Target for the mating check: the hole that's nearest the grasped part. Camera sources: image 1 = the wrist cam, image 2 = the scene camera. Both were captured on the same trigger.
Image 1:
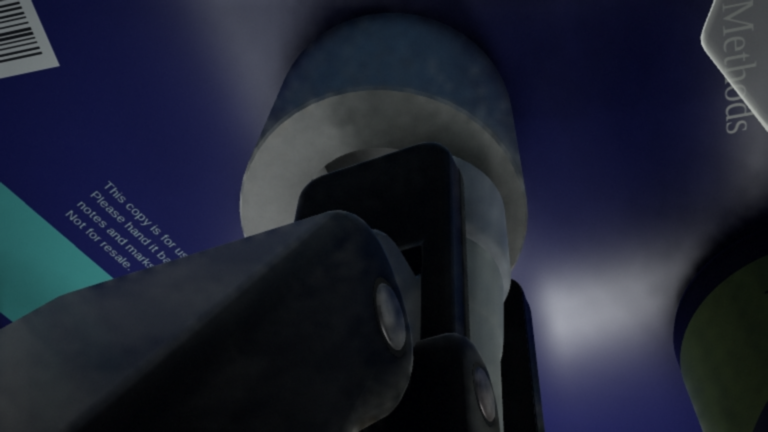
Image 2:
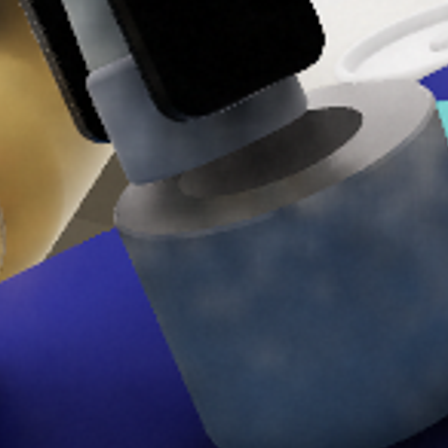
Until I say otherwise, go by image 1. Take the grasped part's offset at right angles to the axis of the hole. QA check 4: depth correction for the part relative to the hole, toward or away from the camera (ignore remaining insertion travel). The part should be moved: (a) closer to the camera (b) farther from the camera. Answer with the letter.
b
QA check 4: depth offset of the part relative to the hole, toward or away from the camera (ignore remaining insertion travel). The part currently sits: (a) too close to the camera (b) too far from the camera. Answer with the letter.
a
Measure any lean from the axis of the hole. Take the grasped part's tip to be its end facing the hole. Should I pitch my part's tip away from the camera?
Yes.
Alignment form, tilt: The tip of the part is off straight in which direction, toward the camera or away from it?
The tip is off straight by 9.8° toward the camera.
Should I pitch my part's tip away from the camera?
Yes.
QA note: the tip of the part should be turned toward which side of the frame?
Right
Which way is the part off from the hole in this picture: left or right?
right
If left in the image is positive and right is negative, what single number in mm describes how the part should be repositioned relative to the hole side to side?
+5.7 mm
